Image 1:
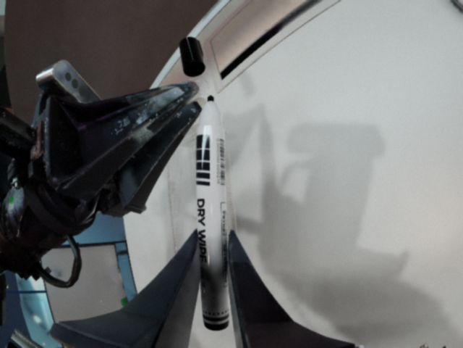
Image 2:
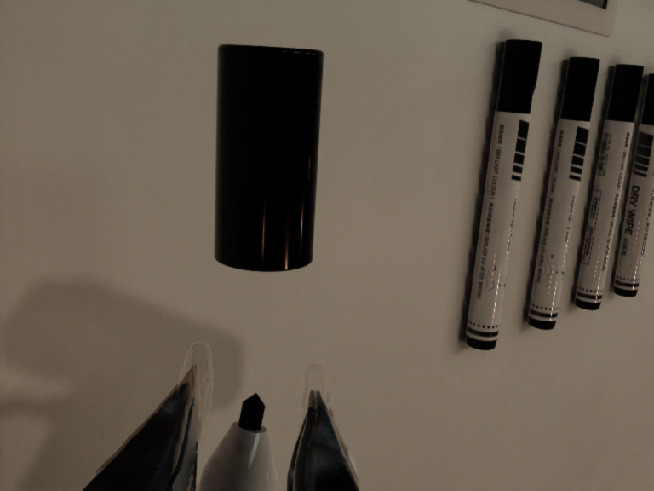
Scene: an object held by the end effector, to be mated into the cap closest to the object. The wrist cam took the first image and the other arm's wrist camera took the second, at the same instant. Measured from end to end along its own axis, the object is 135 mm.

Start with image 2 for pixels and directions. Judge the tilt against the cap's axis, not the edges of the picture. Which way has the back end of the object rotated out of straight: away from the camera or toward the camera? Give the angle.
Toward the camera, 12.5°
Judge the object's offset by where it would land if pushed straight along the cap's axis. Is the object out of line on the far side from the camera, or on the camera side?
On the far side from the camera, 6.1 mm.
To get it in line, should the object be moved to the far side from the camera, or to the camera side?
To the camera side, 6.1 mm.
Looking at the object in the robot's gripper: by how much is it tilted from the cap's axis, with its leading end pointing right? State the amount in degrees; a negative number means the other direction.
+8.8
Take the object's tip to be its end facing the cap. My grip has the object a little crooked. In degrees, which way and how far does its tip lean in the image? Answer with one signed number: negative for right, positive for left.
-8.8°
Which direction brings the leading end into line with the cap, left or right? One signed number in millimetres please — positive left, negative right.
-0.4
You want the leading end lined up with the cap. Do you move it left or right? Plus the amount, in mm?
Right, 0.4 mm
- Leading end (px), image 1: (210, 94)
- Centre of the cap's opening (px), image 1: (194, 69)
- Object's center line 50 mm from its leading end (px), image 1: (210, 177)
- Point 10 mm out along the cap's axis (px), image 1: (196, 78)
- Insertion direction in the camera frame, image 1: [-0.25, -0.92, 0.30]
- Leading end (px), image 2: (256, 392)
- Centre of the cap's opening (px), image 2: (263, 257)
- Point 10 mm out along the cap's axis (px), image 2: (261, 318)
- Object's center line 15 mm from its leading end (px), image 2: (239, 478)
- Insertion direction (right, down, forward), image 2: [0.06, -0.97, -0.25]
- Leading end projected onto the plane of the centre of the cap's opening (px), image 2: (261, 247)
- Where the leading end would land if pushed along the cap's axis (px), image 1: (203, 67)
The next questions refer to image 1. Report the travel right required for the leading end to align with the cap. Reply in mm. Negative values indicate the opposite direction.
-6.0
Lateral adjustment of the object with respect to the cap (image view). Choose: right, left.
Left
